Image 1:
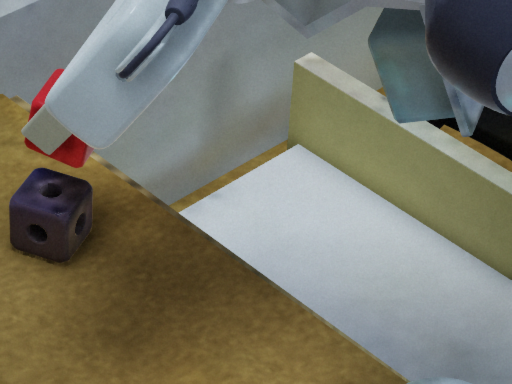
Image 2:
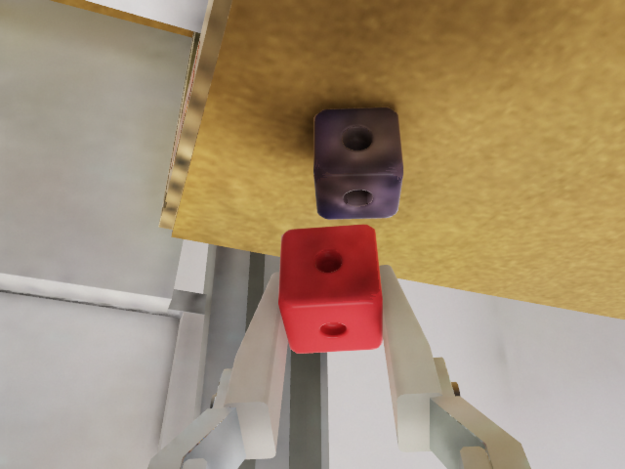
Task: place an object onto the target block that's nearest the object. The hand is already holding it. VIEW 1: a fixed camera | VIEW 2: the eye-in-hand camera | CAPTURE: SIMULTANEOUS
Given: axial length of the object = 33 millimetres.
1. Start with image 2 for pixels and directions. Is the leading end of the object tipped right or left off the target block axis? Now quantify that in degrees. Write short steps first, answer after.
Leading end at [330, 252]
30 mm back along its center line: [333, 322]
If it were straight, that would be at [332, 329]
The difference has a component of 1.6 px right
At about 2.92 px/mm, that's 1.6 / 2.92 = 0.5 mm
Its tail end leans asin(0.5 / 30) = 1° that way, so its leading end points left
Answer: Left, 1 degree
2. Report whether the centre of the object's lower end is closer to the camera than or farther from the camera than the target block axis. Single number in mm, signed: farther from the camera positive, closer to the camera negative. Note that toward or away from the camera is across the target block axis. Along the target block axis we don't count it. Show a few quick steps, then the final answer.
Image 2: leading end at [330, 252], target block at [358, 199]
Image 1: leading end at [63, 141], target block at [51, 189]
Let g be the gap along the axis, d the offset away from image 2's camera, and s the offset to the right in image 2
s ≈ -11.3 mm
In image 2 it looks 19.4 mm out along the axis: 0.83 g + 0.56 d + 0.02 s = 19.4
In image 1 it looks 6.7 mm across the axis (right is positive): -0.9 d - 0.44 s = 6.7
Solving: g = 24.9 mm, d = -1.9 mm
Answer: -1.9
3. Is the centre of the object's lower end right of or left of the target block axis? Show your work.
Leading end at [330, 252], target block at [358, 199]
Gap along the axis ≈ 24.9 mm
Pushed straight on, it lands at [329, 197]
Its miss has a component of 28.4 px left
Scale that way ≈ 2.51 px/mm
Offset = 28.4 / 2.51 = 11.3 mm
Answer: Left
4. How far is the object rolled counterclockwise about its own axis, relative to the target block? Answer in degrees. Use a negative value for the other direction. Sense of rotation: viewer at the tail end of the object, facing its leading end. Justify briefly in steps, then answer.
Across its leading end, its midline runs from [287, 255] to [374, 249]
Matched to the target block, that would run from [287, 254] to [374, 251]
So it's rolled about 2° counterclockwise
Answer: 2
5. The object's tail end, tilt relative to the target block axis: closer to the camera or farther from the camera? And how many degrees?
Closer, 10 degrees
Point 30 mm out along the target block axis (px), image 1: [50, 144]
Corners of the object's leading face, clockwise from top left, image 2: [281, 227], [373, 220], [374, 275], [293, 280]
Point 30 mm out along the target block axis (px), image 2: [361, 266]
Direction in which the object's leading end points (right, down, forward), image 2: [0.00, -0.76, 0.65]
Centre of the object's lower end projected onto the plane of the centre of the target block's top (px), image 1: [63, 178]
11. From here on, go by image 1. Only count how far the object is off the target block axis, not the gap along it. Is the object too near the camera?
No
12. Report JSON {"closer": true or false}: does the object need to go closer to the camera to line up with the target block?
{"closer": true}
